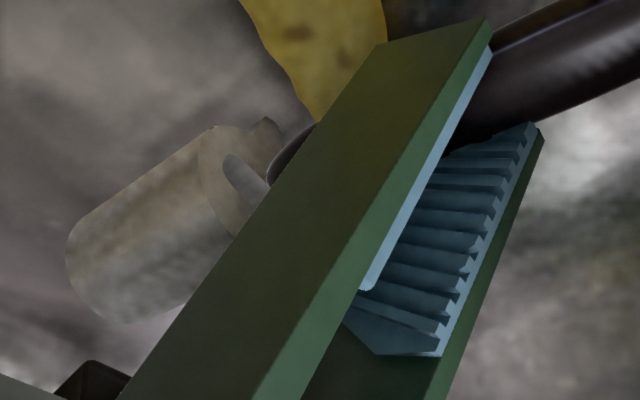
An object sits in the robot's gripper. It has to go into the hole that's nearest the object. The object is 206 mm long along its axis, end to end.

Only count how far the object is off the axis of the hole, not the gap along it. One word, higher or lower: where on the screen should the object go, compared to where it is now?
higher

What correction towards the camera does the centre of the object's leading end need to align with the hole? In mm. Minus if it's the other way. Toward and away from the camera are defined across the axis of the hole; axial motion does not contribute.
5

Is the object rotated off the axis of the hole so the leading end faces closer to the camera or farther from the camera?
farther

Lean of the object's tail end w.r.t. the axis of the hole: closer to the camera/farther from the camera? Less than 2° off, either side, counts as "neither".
closer

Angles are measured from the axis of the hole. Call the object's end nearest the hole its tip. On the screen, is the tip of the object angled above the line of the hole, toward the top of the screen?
Yes

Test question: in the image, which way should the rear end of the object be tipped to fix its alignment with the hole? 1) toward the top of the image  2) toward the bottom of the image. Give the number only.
1
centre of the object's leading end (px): [274, 186]
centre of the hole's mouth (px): [254, 189]
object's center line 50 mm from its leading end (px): [468, 98]
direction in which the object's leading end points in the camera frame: [-0.79, 0.32, 0.52]
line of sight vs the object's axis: 54°
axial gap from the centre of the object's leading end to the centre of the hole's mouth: 2 mm
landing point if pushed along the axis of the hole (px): [267, 190]
